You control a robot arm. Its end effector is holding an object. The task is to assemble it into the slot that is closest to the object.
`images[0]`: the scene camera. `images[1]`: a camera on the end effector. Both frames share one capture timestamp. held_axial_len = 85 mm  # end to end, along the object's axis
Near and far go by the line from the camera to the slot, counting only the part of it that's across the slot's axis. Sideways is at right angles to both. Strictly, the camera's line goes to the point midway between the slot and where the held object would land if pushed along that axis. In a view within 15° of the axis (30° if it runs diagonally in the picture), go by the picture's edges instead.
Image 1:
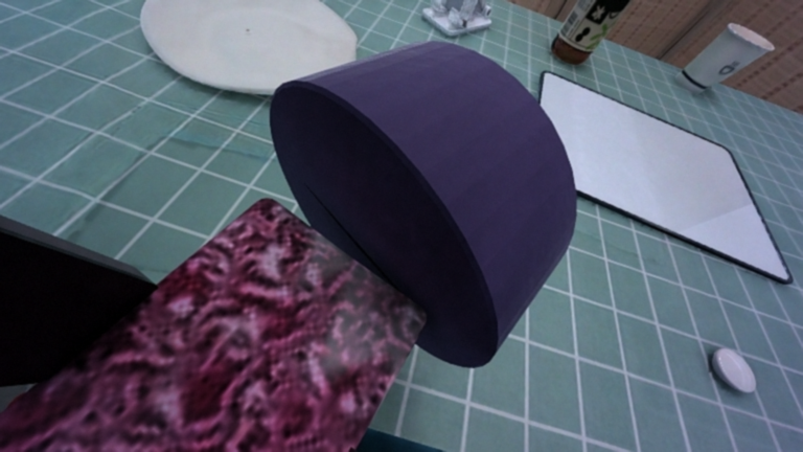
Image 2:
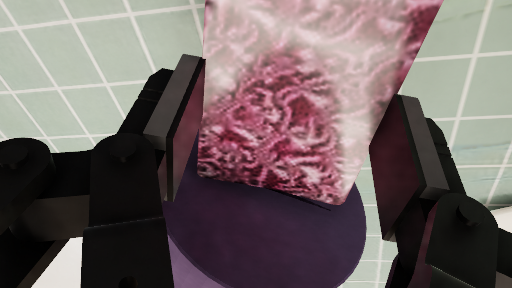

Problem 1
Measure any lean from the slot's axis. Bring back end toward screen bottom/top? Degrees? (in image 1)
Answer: Toward screen top, 13.0°
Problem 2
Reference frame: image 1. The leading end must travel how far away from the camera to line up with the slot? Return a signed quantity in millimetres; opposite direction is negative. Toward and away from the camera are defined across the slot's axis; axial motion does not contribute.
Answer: +6.3
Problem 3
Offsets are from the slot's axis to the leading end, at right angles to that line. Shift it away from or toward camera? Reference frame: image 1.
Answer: Away
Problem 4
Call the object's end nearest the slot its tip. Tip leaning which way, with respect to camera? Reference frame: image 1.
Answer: Away from the camera.
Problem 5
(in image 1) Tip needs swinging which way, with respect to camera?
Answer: Toward the camera.
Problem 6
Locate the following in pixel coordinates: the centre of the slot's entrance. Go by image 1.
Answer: [359, 247]
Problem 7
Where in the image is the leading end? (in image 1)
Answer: [345, 252]
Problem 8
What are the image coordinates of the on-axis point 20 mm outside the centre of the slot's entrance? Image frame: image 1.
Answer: [301, 290]
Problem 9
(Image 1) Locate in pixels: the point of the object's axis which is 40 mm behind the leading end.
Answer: [217, 402]
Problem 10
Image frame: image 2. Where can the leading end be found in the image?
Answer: [269, 190]
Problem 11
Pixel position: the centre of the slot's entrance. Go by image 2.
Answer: [267, 186]
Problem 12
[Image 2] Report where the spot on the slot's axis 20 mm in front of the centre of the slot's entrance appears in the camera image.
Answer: [288, 156]
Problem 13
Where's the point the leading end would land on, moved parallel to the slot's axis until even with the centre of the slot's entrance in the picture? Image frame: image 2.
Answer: [264, 198]
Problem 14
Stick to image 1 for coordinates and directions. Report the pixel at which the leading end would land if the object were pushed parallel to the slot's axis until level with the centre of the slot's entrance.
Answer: [362, 240]
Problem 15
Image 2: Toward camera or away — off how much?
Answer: 6.2 mm toward the camera.
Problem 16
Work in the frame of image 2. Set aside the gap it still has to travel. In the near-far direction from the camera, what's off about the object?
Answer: It's too near the camera.
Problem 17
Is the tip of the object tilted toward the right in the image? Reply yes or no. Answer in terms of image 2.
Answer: yes
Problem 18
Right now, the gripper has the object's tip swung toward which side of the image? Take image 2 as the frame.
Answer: Right
